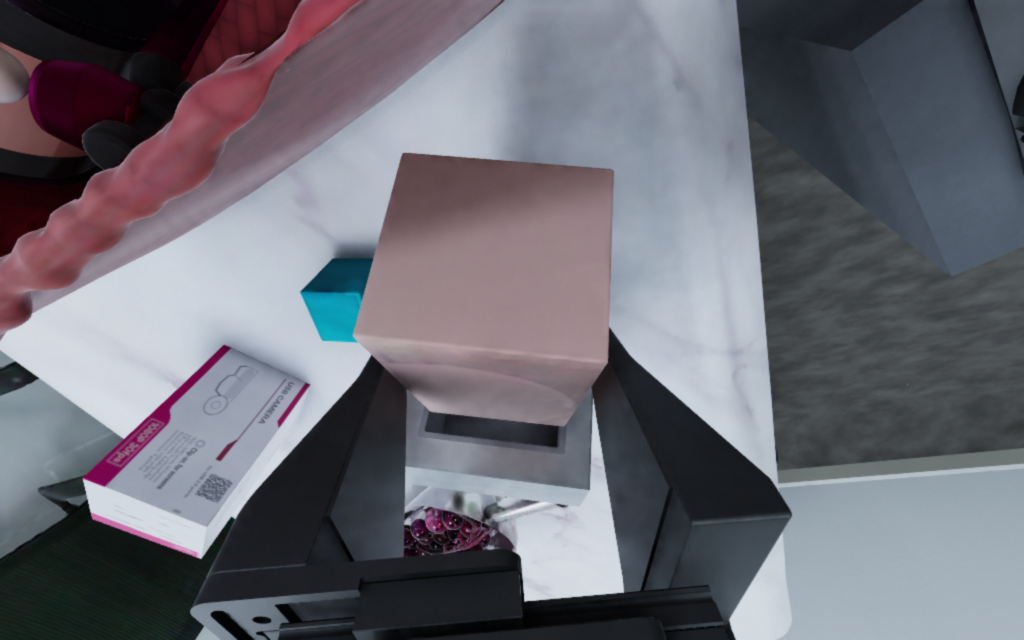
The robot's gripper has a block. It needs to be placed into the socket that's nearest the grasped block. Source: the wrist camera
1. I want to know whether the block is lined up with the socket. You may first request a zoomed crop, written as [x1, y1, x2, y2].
[200, 120, 680, 600]
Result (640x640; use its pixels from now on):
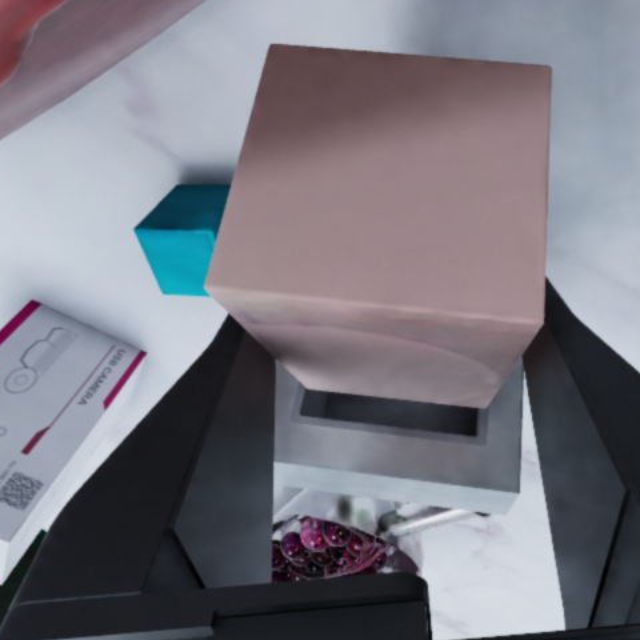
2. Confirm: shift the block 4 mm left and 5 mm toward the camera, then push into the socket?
Not yet. Swing the block's tail end 9° away from the camera, pivoting on its leading end. Then make that move, and guide it straight in.
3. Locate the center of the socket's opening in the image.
(399, 347)
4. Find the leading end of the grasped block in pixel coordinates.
(405, 318)
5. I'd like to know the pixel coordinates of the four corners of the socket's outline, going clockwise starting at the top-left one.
(333, 271), (489, 286), (478, 437), (299, 415)
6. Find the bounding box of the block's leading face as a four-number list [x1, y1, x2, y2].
[306, 237, 496, 409]
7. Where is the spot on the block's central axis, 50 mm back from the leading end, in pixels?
(400, 263)
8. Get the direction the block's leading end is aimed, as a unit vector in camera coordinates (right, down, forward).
[0.01, 0.38, 0.93]
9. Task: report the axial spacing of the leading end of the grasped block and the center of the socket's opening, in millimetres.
13 mm
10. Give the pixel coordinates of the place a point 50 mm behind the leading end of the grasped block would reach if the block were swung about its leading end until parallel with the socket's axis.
(395, 237)
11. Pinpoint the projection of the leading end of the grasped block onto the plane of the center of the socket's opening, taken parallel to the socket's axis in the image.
(407, 333)
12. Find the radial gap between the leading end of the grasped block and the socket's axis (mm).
6 mm
